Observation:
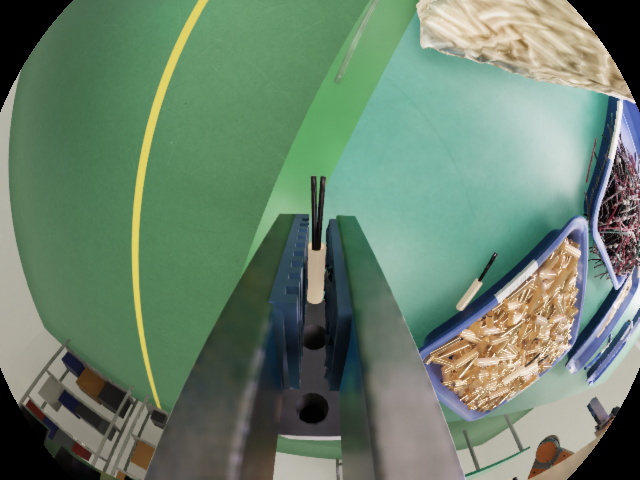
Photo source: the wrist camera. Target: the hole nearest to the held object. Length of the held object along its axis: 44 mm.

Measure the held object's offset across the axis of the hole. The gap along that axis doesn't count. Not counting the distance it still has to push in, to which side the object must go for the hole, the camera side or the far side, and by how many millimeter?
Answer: To the camera side, 4.4 mm.
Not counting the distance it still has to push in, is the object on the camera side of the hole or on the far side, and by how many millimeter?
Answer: On the far side, 4.4 mm.
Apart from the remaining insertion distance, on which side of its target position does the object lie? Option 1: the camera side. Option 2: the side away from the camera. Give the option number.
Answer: 2
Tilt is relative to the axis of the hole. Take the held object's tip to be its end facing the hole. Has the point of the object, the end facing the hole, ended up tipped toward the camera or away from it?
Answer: Toward the camera
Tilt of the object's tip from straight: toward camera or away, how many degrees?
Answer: Toward, 7°
